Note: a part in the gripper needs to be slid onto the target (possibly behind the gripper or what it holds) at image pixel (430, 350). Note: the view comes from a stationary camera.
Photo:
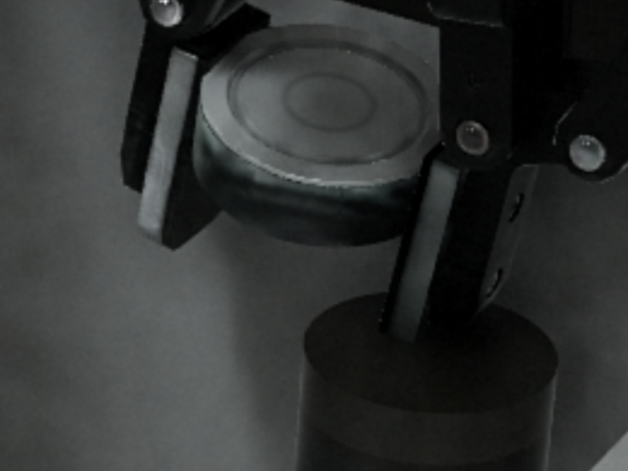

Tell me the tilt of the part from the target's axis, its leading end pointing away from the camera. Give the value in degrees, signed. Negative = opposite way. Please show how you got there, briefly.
Leading end at (319, 165)
10 mm back along its center line: (327, 115)
If it were straight, that would be at (324, 108)
The difference has a component of 5.8 px closer to the camera
At about 2.73 px/mm, that's 5.8 / 2.73 = 2.1 mm
Its top leans asin(2.1 / 10) = 12° that way, so its leading end points farther from the camera
Answer: 12
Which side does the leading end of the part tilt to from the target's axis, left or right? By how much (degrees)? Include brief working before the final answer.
Leading end at (319, 165)
10 mm back along its center line: (327, 115)
If it were straight, that would be at (324, 108)
The difference has a component of 3.7 px right
At about 6.38 px/mm, that's 3.7 / 6.38 = 0.6 mm
Its top leans asin(0.6 / 10) = 3° that way, so its leading end points left
Answer: 3° left
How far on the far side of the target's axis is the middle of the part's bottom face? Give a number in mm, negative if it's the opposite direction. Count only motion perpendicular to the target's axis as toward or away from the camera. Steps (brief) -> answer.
Leading end at (319, 165), target at (430, 350)
Gap along the axis ≈ 21.6 mm
Pushed straight on, it lands at (310, 285)
Its miss has a component of 53.8 px farther from the camera
Scale that way ≈ 2.96 px/mm
Offset = 53.8 / 2.96 = 18.2 mm
Answer: 18.2
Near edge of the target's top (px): (426, 413)
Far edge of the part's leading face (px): (329, 88)
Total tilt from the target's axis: 13°
